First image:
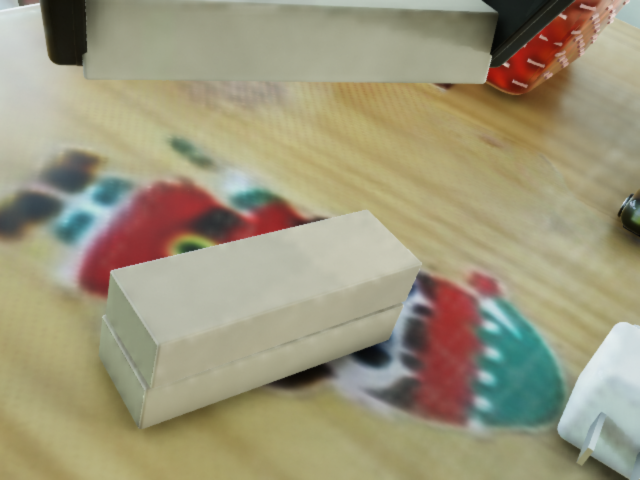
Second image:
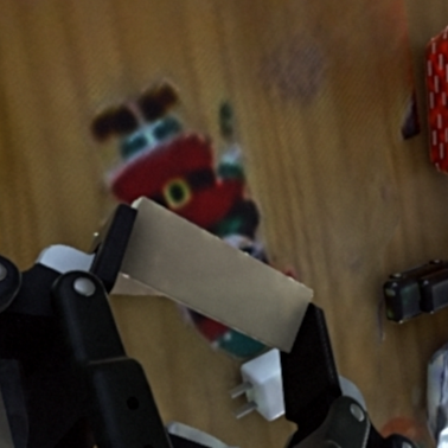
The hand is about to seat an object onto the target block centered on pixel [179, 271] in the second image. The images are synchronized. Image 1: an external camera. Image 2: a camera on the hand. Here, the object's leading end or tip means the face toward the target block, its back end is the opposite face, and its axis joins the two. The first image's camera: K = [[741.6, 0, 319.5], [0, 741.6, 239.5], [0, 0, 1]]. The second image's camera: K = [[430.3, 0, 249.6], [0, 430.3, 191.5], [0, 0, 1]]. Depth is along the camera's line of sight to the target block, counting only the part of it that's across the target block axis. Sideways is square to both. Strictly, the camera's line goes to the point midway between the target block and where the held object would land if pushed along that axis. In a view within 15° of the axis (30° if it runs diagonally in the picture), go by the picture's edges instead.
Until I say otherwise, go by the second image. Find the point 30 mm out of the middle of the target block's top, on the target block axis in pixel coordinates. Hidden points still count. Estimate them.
[202, 284]
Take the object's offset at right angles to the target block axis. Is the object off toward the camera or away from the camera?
toward the camera
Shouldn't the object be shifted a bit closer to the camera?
No
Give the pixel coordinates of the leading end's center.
[206, 277]
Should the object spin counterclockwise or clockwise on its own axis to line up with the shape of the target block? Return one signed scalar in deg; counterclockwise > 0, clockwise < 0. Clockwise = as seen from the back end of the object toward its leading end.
22
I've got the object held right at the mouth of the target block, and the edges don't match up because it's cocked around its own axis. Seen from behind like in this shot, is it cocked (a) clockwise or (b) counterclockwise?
a
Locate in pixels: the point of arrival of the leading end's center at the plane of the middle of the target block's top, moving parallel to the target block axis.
[165, 257]
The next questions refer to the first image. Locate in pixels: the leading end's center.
[285, 58]
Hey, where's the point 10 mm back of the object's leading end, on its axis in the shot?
[290, 6]
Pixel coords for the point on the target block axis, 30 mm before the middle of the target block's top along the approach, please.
[310, 161]
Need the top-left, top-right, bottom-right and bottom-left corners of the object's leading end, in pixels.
[83, 31], [437, 40], [486, 84], [83, 80]
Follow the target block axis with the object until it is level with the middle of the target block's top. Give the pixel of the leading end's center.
[237, 256]
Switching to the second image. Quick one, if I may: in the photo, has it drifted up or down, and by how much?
Up, 2.9 mm
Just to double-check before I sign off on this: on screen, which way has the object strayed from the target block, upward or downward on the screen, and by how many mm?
Upward, 2.9 mm
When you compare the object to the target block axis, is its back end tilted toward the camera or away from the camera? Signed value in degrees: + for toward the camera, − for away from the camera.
6
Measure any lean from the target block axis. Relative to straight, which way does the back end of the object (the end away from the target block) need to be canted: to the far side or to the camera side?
Far side
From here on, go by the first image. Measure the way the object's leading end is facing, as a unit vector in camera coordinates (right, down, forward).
[-0.11, 0.83, 0.55]
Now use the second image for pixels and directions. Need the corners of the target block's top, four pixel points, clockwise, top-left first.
[103, 239], [249, 252], [243, 299], [95, 294]
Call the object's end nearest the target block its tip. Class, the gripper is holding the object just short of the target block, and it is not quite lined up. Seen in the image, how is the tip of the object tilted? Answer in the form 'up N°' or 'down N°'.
down 7°
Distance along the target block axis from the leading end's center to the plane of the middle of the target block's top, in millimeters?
51.7 mm
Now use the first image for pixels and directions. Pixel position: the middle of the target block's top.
[280, 265]
